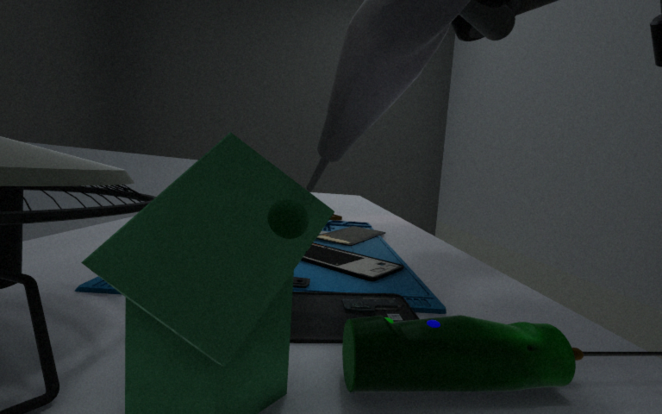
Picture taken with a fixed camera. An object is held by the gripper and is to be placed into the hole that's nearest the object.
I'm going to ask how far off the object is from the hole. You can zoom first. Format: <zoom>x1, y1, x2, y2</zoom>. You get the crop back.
<zoom>220, 40, 450, 270</zoom>
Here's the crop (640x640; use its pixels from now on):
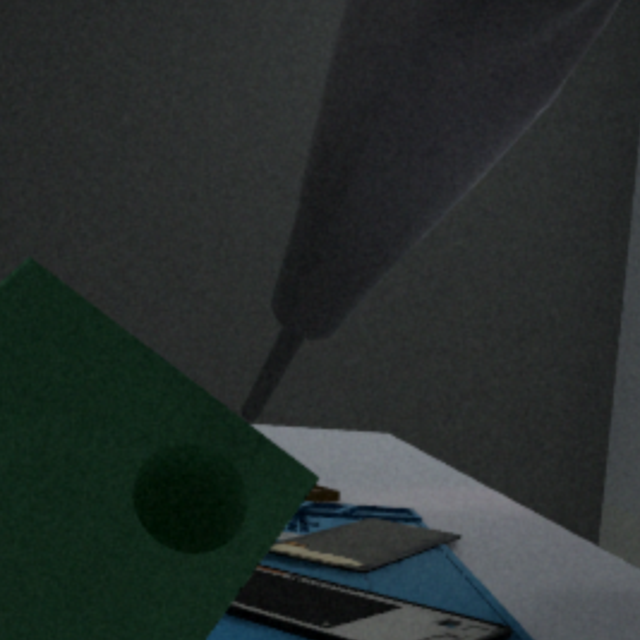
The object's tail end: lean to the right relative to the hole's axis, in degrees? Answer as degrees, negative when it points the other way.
-0.9
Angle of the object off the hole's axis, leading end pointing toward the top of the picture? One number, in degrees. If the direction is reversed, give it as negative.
-3.7
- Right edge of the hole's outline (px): (247, 505)
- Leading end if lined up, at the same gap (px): (219, 453)
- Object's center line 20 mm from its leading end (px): (315, 292)
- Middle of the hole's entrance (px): (191, 497)
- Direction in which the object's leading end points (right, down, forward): [-0.32, 0.45, 0.83]
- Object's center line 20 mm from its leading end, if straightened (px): (319, 306)
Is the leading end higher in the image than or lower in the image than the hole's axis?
Higher
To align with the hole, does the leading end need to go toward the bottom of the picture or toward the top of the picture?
Down
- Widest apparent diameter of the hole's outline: 118 px
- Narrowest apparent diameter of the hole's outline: 106 px
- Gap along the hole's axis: 12.1 mm
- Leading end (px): (250, 412)
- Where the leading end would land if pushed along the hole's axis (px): (219, 459)
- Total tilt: 3.8°
